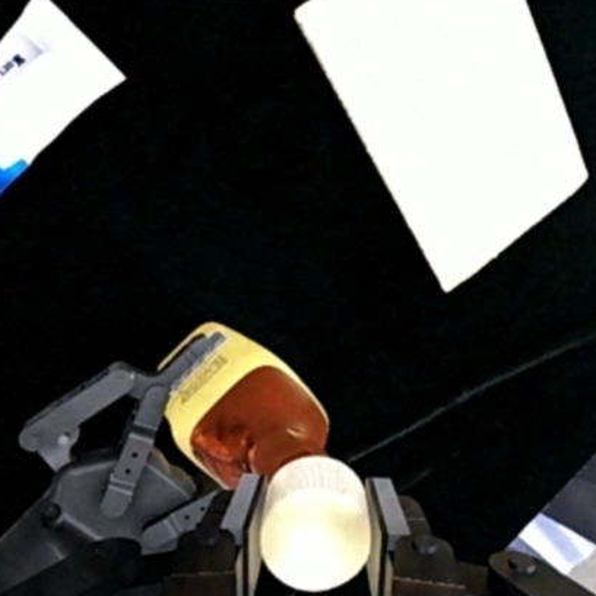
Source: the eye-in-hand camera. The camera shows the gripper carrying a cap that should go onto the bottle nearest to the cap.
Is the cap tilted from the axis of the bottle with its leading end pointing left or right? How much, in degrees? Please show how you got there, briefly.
Leading end at x=316, y=502
20 mm back along its center line: x=315, y=533
If it were straight, that would be at x=342, y=532
The difference has a component of 25.0 px left
At about 3.47 px/mm, that's 25.0 / 3.47 = 7.2 mm
Its tail end leans asin(7.2 / 20) = 21° that way, so its leading end points right
Final answer: right, 21 deg

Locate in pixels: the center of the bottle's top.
x=302, y=480

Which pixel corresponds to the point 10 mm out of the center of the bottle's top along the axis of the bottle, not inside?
x=312, y=491

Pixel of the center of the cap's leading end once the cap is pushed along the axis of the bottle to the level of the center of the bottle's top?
x=297, y=480
